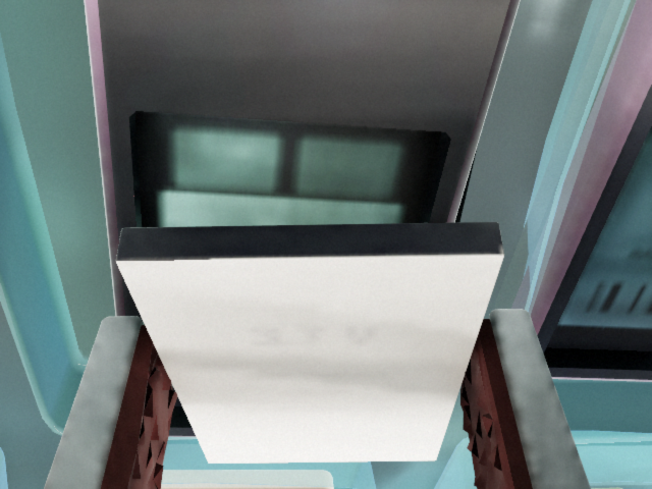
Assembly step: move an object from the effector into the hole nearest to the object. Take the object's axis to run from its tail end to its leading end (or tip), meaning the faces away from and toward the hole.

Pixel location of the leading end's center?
(317, 358)
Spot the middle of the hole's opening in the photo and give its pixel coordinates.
(276, 303)
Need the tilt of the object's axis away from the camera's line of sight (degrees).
64
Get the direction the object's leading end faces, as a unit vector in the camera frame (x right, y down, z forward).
[-0.01, -0.82, 0.57]
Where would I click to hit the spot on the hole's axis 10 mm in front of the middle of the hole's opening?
(277, 350)
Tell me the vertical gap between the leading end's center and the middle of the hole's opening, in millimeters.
13.6
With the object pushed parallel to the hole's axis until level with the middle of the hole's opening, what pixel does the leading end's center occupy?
(313, 293)
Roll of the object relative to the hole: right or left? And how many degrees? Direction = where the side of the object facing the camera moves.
8 degrees left
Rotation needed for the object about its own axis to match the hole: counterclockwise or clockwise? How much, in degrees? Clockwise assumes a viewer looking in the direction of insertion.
8 degrees clockwise
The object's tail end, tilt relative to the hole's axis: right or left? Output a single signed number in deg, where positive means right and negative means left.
-3
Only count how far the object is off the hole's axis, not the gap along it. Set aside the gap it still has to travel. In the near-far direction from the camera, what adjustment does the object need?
Move it farther from the camera.
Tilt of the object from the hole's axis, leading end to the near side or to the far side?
Near side
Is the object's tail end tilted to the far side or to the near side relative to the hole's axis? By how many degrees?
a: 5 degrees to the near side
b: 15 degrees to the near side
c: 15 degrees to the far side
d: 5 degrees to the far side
c
